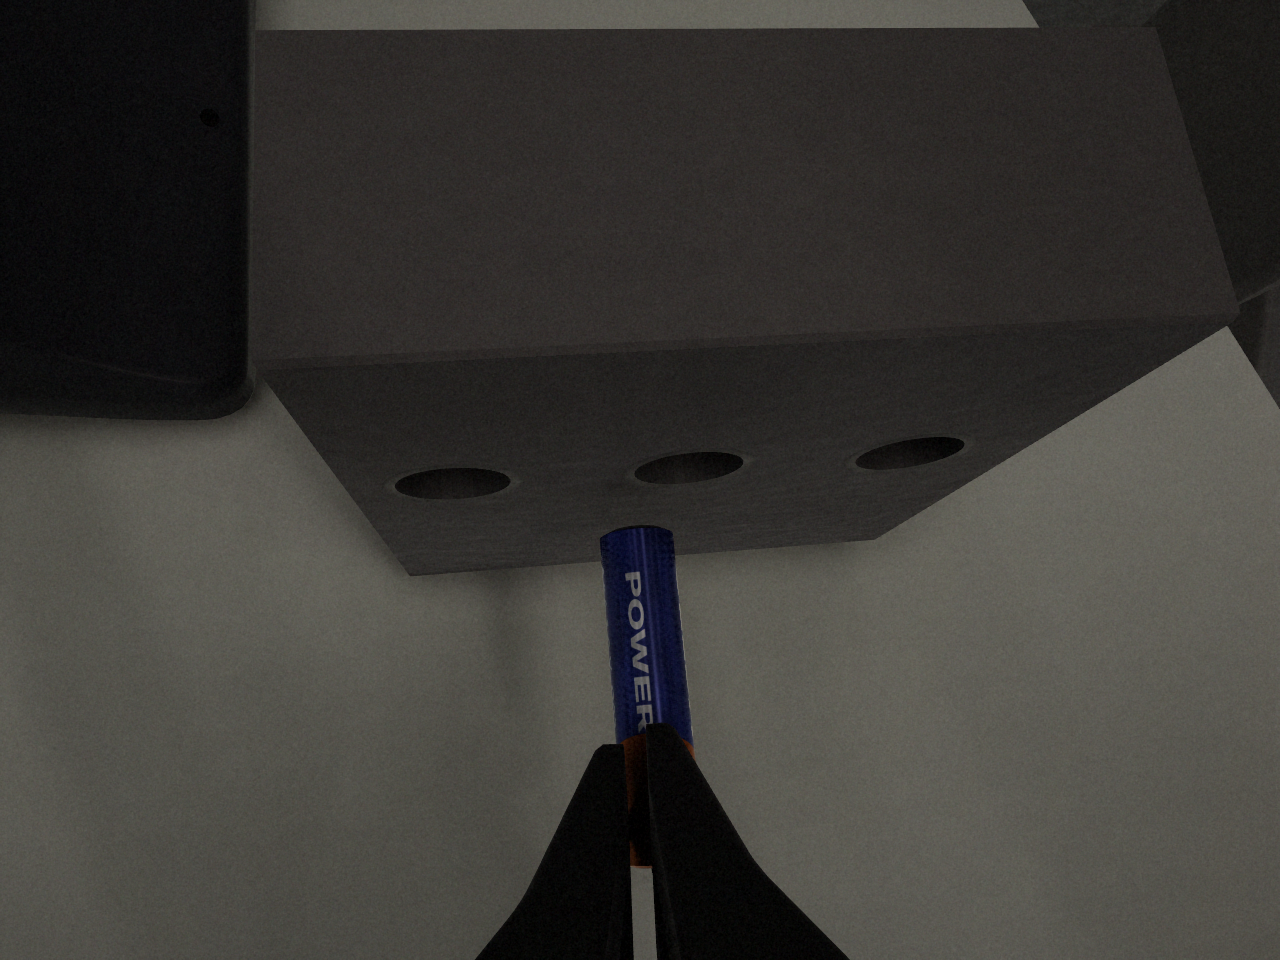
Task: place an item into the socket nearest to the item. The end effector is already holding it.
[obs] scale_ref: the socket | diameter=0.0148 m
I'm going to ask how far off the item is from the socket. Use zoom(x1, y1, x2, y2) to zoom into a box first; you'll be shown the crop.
zoom(430, 390, 820, 780)
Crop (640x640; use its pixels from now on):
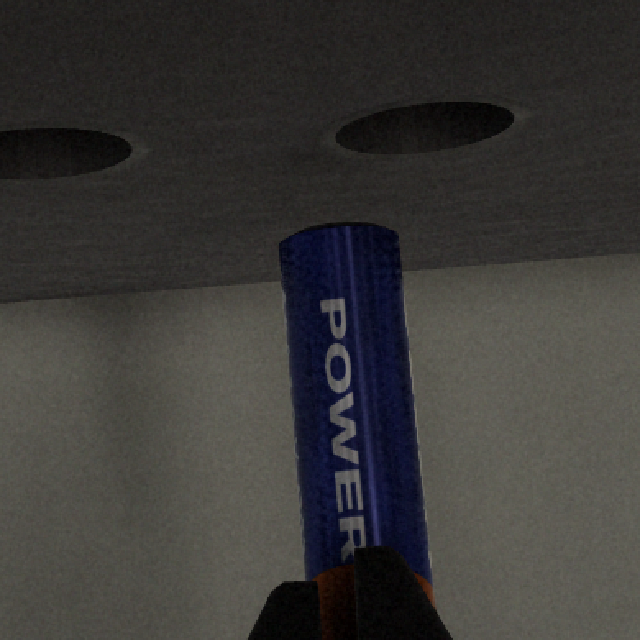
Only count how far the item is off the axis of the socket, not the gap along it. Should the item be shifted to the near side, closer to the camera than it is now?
Yes
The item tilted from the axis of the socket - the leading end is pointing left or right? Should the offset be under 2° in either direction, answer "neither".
neither
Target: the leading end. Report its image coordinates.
[337, 231]
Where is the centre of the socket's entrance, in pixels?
[424, 129]
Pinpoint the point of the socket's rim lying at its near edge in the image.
[424, 103]
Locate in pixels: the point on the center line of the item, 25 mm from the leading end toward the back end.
[364, 531]
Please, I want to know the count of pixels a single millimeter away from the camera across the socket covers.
3.3
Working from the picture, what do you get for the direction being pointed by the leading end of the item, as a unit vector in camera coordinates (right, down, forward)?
[-0.09, -0.96, 0.27]
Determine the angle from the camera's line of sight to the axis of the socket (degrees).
74.3°
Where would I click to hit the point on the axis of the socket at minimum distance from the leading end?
[433, 203]
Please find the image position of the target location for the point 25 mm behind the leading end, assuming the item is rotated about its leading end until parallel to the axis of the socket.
[368, 531]
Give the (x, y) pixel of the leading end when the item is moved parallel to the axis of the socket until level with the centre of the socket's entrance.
[330, 161]
